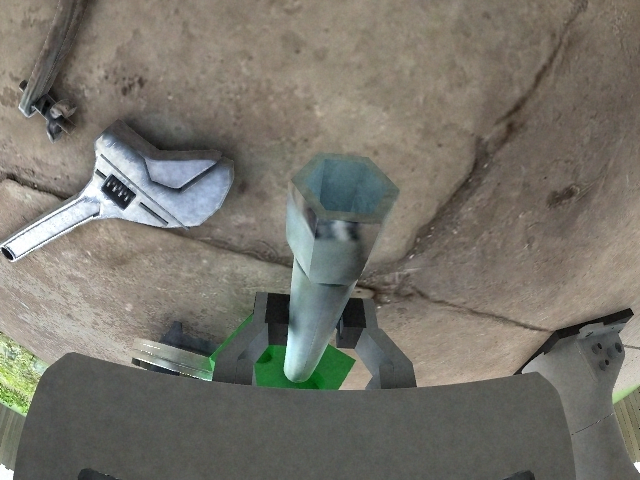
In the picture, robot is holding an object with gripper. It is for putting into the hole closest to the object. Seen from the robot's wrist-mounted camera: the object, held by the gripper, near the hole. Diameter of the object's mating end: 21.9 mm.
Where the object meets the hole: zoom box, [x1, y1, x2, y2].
[220, 300, 360, 440]
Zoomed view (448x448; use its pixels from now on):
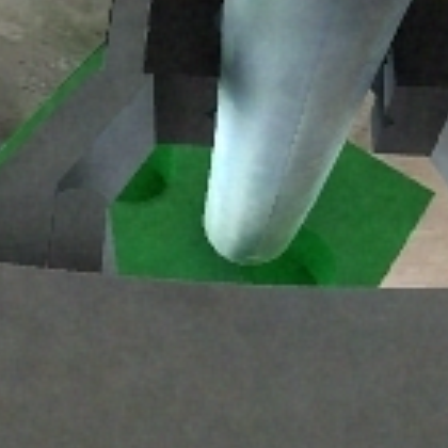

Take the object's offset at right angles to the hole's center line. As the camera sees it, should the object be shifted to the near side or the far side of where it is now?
the near side

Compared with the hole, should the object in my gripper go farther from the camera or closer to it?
It should go closer to the camera.

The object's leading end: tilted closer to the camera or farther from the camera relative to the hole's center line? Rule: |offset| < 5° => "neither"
Farther
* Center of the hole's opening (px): [288, 266]
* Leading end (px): [249, 221]
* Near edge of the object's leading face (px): [233, 262]
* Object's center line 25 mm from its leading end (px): [256, 196]
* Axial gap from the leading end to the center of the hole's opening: 6.0 mm
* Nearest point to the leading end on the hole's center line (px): [293, 257]
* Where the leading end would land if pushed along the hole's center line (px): [246, 230]
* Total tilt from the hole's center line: 11°
